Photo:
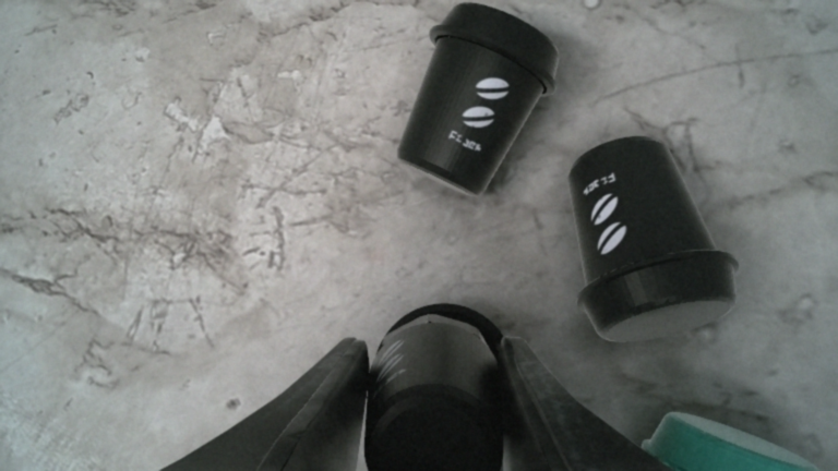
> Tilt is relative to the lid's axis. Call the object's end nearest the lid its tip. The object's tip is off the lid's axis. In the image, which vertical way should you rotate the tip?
Down
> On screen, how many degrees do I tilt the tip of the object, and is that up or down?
22.6°, down
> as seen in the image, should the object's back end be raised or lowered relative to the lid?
it should be raised.
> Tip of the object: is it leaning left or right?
Left.
